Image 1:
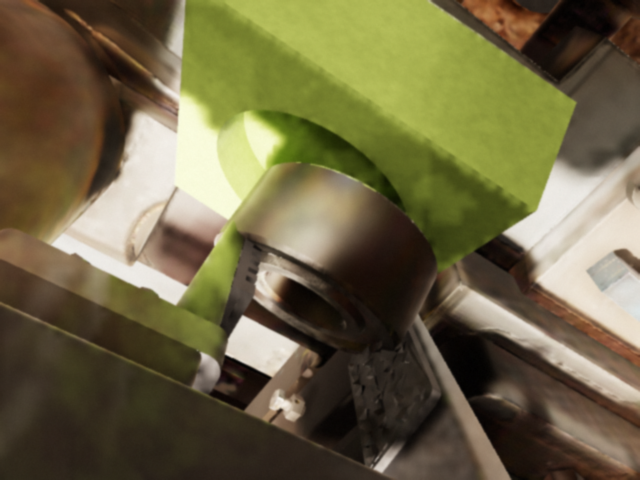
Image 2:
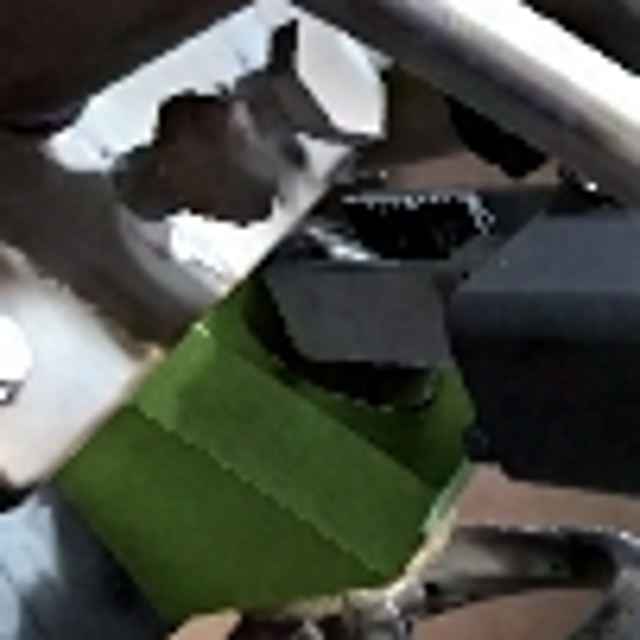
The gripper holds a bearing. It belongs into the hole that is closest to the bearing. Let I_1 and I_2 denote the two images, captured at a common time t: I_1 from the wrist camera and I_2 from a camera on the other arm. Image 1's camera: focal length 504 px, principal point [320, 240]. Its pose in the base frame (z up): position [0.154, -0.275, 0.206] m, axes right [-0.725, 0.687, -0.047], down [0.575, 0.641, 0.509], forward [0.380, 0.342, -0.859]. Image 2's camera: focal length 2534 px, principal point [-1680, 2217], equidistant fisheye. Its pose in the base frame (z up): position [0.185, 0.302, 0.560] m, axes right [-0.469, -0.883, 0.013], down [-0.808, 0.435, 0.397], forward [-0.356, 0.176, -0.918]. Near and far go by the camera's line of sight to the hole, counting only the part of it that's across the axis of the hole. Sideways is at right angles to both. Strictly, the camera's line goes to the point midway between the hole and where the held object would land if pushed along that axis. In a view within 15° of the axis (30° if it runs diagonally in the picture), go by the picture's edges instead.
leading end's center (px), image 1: [345, 231]
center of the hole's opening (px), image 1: [308, 197]
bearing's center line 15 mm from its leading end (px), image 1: [316, 278]
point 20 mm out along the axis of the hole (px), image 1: [268, 257]
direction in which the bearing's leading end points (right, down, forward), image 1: [0.50, -0.77, 0.40]
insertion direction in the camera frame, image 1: [0.47, -0.75, 0.47]
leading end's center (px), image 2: [335, 344]
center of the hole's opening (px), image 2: [342, 332]
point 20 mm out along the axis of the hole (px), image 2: [366, 273]
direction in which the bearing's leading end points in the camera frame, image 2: [0.31, 0.22, 0.93]
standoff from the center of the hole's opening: 2.8 mm
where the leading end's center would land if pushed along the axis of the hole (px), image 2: [331, 353]
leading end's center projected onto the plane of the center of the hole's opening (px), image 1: [350, 222]

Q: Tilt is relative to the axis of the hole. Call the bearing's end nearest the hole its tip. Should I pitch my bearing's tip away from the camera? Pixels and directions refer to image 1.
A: Yes.

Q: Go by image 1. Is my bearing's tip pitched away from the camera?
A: No.

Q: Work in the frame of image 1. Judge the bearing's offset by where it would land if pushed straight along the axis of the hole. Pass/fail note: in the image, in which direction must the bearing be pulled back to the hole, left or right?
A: Left

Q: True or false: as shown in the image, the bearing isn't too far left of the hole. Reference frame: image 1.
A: True
